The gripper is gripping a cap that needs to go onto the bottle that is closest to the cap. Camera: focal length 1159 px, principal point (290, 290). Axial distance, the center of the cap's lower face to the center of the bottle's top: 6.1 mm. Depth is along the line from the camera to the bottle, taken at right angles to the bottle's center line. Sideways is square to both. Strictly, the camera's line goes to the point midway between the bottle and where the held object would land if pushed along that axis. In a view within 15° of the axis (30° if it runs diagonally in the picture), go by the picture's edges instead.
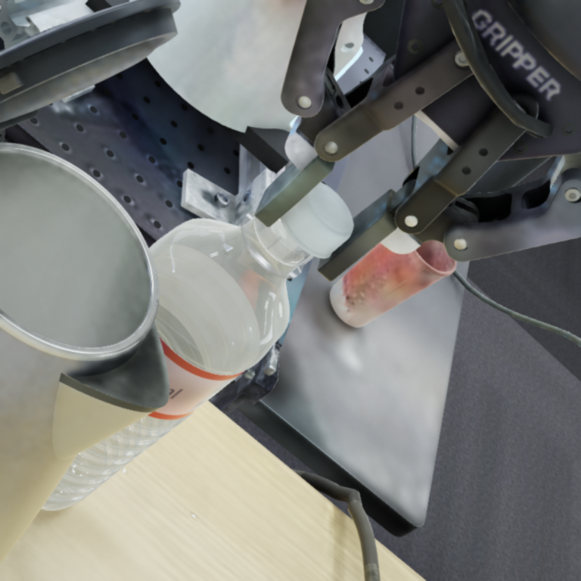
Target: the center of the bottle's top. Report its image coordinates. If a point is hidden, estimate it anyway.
(292, 227)

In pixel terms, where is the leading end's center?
(307, 226)

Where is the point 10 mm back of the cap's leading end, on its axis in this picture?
(325, 211)

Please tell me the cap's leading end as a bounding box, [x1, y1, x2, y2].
[278, 194, 335, 258]

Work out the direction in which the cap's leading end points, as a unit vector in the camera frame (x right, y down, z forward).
[-0.65, 0.52, 0.55]

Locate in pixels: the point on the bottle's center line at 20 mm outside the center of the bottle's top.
(327, 197)

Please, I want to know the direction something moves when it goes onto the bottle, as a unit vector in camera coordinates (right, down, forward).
[-0.64, 0.53, 0.55]

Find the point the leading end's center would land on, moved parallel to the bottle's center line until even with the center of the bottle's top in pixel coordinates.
(296, 235)

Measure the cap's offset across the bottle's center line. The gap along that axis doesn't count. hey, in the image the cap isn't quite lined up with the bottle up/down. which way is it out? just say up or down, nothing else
down

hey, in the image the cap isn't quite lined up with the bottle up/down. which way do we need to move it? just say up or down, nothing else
up

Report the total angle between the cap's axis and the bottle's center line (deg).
1
